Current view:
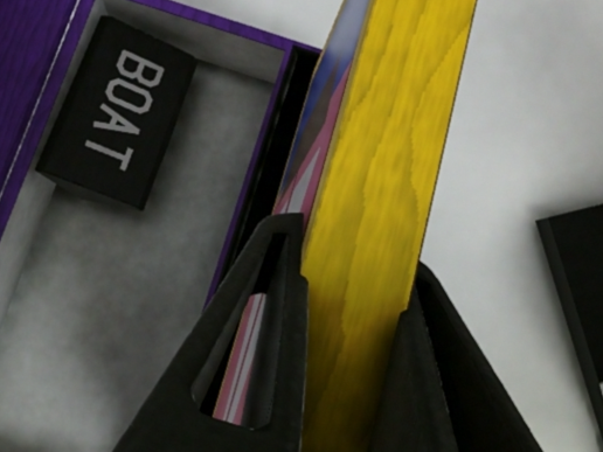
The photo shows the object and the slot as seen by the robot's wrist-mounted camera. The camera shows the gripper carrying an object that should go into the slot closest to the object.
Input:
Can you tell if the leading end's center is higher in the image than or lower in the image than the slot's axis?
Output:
Lower

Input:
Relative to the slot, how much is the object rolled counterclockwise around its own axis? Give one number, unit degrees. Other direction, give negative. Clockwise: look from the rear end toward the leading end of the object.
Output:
1

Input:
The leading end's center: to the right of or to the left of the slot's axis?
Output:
Right

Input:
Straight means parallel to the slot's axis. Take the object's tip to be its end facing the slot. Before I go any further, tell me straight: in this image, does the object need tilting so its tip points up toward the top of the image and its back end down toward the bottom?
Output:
Yes

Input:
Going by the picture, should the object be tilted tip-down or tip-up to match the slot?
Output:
tip-up
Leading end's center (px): [270, 306]
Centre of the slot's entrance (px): [258, 293]
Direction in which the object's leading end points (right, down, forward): [-0.13, 0.25, 0.96]

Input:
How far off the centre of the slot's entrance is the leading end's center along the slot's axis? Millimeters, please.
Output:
Can't tell exactly from nearly end-on: roughly 0 to 24 mm. A look from the side would help.
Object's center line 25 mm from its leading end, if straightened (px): [277, 307]
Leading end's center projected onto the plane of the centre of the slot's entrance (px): [267, 306]
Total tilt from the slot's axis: 4°
